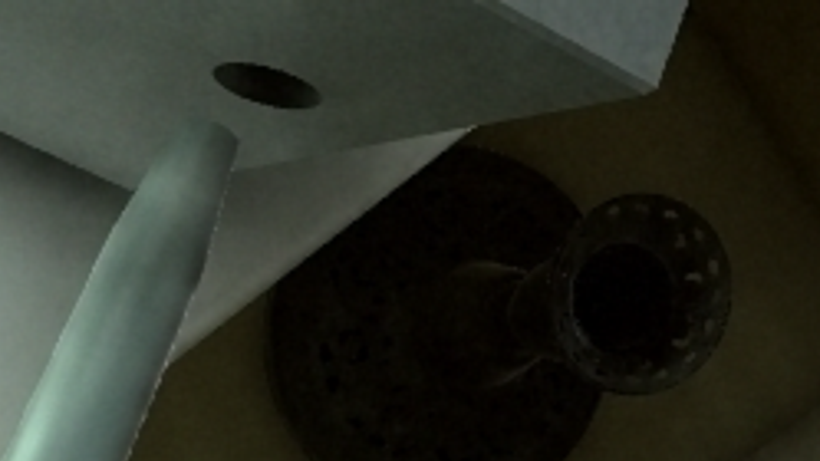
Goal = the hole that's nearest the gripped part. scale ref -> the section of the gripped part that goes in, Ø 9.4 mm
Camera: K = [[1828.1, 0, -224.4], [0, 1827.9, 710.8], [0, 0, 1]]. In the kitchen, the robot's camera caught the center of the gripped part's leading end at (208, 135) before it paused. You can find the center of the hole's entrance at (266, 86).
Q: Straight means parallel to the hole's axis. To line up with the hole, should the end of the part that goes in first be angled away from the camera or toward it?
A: toward
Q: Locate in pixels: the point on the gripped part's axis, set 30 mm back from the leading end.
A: (79, 427)
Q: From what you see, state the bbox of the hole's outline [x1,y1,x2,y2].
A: [212, 62, 321, 109]
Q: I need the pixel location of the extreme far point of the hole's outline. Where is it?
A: (260, 103)
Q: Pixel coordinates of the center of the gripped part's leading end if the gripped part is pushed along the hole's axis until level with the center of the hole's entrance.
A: (231, 65)
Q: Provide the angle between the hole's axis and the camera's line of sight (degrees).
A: 72 degrees
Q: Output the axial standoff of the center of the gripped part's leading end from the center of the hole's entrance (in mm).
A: 6.6 mm
